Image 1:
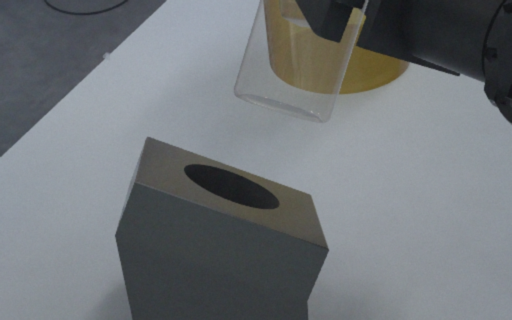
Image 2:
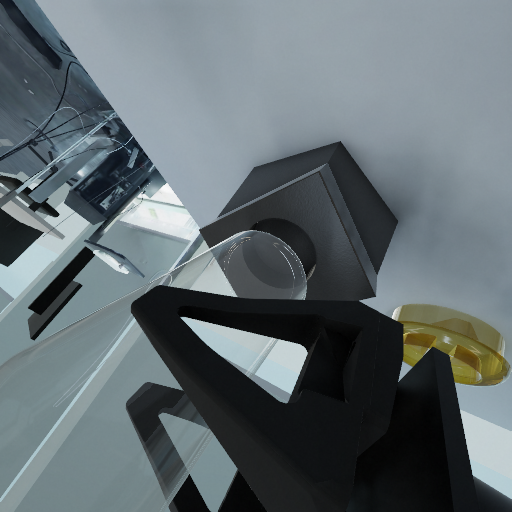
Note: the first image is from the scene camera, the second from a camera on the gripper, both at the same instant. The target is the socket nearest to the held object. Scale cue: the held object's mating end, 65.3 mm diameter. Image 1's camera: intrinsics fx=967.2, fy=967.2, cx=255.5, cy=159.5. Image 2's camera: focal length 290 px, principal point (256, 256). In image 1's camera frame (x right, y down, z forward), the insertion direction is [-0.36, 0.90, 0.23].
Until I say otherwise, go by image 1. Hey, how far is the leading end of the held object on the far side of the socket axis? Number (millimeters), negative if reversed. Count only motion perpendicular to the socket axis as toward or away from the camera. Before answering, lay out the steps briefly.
Image 1: leading end at (280, 108), socket at (232, 186)
Image 2: leading end at (261, 276), socket at (277, 255)
Let g be the gap along the axis, d the offset away from image 1's camera, and s the offset to the right in image 1
s ≈ 10.8 mm
In image 1 it looks 57.8 mm out along the axis: 0.96 g + 0.27 d = 57.8
In image 2 it looks -0.5 mm across the axis (right is positive): -0.79 d + 0.61 s = -0.5
Solving: g = 57.7 mm, d = 9.0 mm
Answer: 9.0
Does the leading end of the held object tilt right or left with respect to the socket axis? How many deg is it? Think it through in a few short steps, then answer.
Leading end at (280, 108)
50 mm back along its center line: (303, 34)
If it were straight, that would be at (309, 36)
The difference has a component of 6.4 px left
At about 1.57 px/mm, that's 6.4 / 1.57 = 4.1 mm
Its tail end leans asin(4.1 / 50) = 5° that way, so its leading end points right
Answer: right, 5 degrees
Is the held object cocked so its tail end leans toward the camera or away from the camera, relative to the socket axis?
away
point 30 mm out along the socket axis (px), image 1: (248, 144)
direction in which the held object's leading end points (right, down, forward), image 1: [-0.29, 0.95, 0.15]
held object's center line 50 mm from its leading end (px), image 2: (218, 315)
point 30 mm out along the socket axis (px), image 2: (265, 271)
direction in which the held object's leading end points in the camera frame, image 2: [0.47, -0.35, 0.81]
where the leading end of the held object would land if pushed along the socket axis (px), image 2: (285, 243)
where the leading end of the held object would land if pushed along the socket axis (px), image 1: (248, 188)
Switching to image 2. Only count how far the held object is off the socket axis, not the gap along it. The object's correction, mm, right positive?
-6.6 mm
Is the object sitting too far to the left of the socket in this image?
No
